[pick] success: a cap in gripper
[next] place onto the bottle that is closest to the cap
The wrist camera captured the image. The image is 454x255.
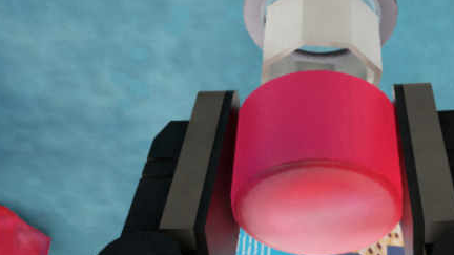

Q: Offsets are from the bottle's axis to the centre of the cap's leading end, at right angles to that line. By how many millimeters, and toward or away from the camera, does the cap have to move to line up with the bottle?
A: 2.4 mm toward the camera.

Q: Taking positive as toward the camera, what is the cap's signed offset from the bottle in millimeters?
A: -2.4 mm

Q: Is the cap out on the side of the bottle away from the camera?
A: Yes
